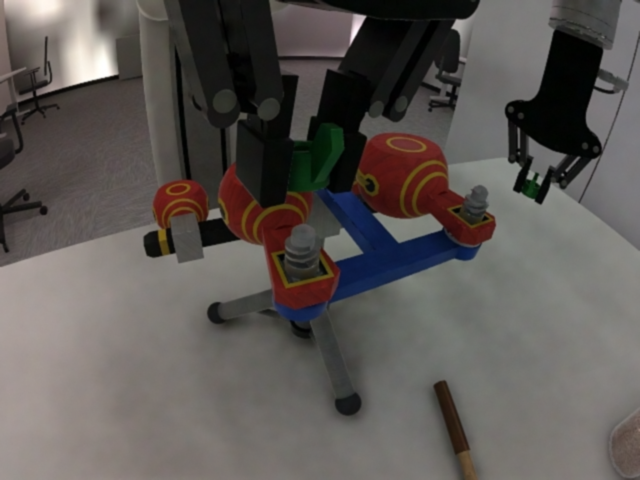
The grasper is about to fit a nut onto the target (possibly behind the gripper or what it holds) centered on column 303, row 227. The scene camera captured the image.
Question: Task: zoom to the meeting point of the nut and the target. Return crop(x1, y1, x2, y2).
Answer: crop(210, 110, 370, 270)
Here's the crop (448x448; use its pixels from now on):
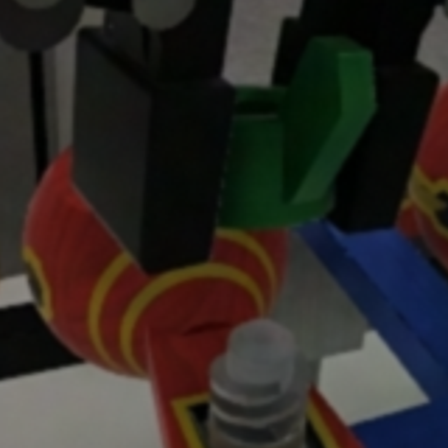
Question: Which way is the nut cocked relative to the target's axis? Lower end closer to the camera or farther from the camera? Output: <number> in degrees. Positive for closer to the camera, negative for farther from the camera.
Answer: 11
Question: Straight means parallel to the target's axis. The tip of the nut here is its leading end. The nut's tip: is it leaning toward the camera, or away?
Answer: toward
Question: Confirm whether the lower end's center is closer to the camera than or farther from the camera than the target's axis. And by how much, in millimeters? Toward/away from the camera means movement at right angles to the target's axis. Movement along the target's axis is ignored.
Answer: farther, 7 mm
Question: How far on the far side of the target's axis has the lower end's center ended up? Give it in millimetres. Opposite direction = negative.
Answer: 7
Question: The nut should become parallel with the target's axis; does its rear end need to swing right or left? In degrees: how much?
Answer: right, 3°
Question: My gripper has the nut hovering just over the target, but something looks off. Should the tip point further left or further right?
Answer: Further left.
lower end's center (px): (246, 204)
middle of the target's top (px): (262, 329)
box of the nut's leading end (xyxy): [159, 180, 333, 233]
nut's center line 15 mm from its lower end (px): (248, 60)
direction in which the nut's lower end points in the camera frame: [-0.04, 0.88, 0.47]
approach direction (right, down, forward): [-0.09, 0.78, 0.62]
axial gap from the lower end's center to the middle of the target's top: 11 mm
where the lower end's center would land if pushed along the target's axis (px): (241, 289)
